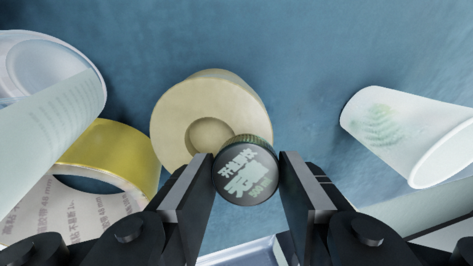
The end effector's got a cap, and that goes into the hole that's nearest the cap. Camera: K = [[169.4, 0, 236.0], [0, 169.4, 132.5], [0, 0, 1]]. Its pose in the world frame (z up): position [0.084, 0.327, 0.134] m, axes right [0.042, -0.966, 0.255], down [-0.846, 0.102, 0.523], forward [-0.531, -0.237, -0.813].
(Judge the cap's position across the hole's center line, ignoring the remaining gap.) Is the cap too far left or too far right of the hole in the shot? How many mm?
Right, 22.4 mm
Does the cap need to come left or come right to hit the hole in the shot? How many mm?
Left, 22.4 mm
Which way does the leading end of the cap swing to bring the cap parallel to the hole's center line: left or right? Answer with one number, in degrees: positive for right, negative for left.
-2.5
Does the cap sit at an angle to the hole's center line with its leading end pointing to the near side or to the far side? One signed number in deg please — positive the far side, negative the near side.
+9.8
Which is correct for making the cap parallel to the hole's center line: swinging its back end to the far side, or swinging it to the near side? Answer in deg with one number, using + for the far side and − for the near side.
+9.8
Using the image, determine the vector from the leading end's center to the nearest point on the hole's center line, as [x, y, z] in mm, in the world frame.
[0.8, 21.3, -7.4]
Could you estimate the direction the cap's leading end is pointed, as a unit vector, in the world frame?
[-0.34, -0.32, -0.89]
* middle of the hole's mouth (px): (210, 142)
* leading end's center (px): (246, 162)
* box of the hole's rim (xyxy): [184, 117, 236, 164]
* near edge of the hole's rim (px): (215, 117)
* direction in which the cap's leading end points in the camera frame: [0.07, -0.21, 0.98]
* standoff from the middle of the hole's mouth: 18.6 mm
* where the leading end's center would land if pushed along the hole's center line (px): (246, 146)
